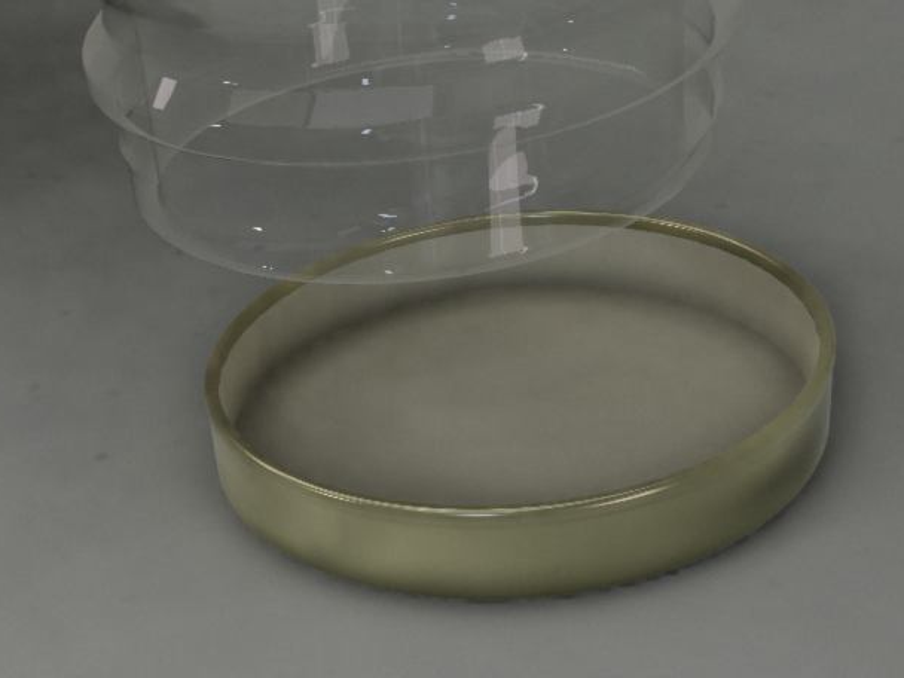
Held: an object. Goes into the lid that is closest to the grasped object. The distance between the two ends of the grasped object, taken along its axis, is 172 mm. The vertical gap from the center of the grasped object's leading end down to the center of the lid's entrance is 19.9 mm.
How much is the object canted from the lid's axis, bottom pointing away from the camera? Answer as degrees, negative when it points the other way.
-1
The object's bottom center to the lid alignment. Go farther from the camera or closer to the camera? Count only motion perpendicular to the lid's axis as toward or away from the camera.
Closer
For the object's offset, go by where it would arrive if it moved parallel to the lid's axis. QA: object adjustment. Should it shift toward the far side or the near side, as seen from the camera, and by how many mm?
Near side, 3.9 mm
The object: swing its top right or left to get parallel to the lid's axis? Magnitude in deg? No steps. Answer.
0 degrees
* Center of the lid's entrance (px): [509, 343]
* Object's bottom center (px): [416, 159]
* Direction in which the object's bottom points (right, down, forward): [0.15, 0.78, 0.60]
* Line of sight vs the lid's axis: 62 degrees
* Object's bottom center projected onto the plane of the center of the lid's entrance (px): [430, 333]
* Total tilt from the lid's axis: 1 degree
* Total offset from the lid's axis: 9.2 mm
